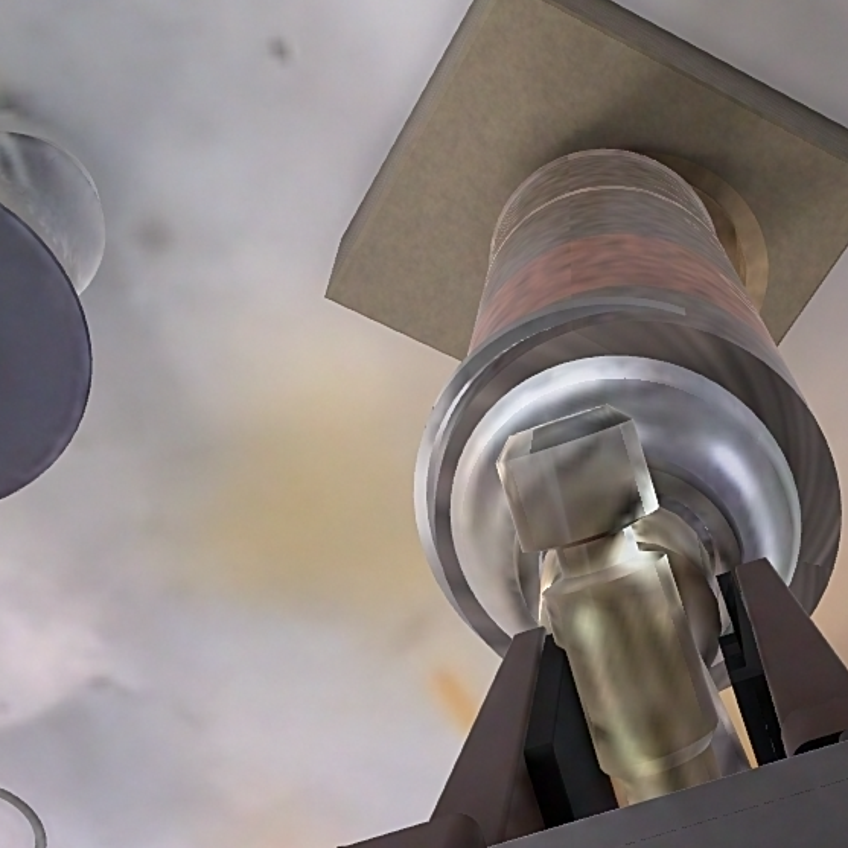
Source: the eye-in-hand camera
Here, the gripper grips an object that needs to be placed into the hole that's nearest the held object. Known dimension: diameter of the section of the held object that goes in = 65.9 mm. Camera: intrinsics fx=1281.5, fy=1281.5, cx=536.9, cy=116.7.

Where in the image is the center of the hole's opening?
(633, 277)

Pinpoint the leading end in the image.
(604, 261)

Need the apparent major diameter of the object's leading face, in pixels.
229

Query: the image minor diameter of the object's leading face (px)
222

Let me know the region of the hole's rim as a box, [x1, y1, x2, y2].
[519, 172, 746, 376]

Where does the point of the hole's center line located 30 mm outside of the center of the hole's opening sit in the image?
(642, 325)

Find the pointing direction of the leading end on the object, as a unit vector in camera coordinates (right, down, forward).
[0.02, -0.13, 0.99]

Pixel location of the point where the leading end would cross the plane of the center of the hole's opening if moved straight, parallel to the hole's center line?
(599, 230)

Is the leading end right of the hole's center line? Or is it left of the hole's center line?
Left

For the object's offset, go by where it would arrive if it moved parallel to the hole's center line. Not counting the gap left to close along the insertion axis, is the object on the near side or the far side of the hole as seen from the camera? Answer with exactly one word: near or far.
near

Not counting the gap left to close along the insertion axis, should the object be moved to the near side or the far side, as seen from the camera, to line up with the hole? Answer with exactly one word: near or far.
far

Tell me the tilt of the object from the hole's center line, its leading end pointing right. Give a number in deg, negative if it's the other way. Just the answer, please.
0

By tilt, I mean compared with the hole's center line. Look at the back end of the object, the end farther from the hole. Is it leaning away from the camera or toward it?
Toward it

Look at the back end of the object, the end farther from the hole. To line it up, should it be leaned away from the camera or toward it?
Away

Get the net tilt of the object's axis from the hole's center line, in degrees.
13
